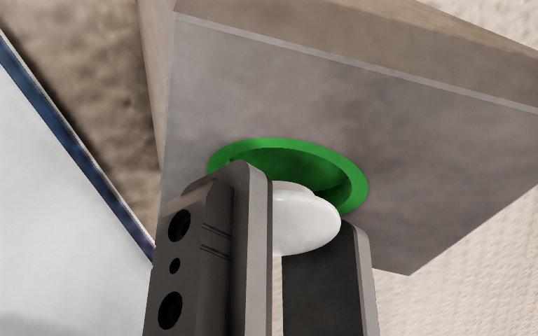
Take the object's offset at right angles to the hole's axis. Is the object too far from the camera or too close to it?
Too far from the camera, by 1.6 mm.
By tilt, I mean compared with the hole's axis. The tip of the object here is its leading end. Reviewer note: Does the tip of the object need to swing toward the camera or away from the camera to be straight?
The tip needs to swing 3° toward the camera.
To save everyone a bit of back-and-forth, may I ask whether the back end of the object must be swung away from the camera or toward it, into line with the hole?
Away
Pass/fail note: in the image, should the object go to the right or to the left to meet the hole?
To the right
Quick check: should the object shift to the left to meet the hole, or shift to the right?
It should shift to the right.
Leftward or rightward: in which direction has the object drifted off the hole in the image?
Leftward
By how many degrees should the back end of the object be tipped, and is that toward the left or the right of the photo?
9°, toward the left.
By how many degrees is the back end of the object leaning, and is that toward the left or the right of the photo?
9°, toward the right.
